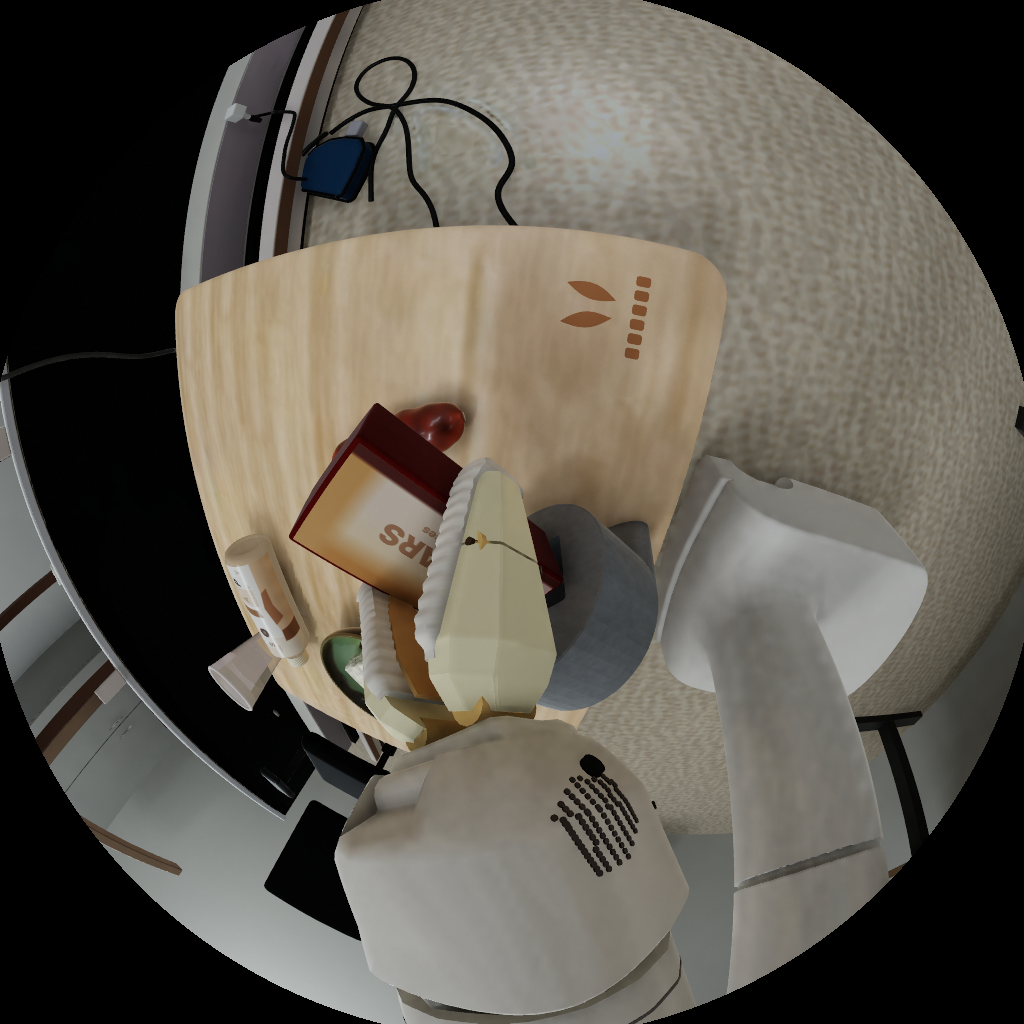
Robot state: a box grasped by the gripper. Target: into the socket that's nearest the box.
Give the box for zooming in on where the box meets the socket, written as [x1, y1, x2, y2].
[260, 350, 610, 700]
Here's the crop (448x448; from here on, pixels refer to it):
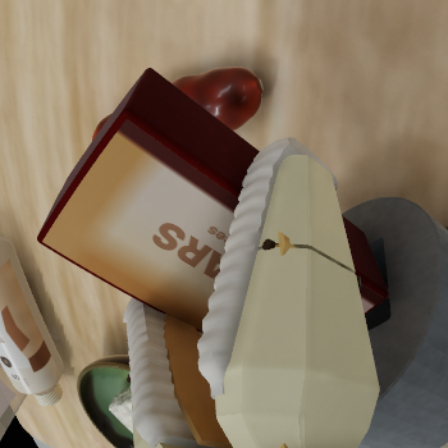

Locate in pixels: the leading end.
[327, 303]

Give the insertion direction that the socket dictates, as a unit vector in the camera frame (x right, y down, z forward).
[0.72, 0.53, 0.44]

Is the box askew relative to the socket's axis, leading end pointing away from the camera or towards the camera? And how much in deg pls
4 degrees away

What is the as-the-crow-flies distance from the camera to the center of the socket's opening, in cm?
20.9 cm

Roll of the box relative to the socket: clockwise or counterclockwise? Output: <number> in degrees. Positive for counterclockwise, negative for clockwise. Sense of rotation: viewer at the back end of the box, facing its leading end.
+12

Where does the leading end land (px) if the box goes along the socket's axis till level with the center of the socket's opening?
[332, 306]

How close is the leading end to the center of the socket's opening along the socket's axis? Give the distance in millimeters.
3.5 mm

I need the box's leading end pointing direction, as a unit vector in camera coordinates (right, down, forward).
[0.69, 0.53, 0.50]

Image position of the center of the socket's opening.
[333, 306]

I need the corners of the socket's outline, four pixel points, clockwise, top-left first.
[289, 297], [382, 235], [391, 318], [284, 374]
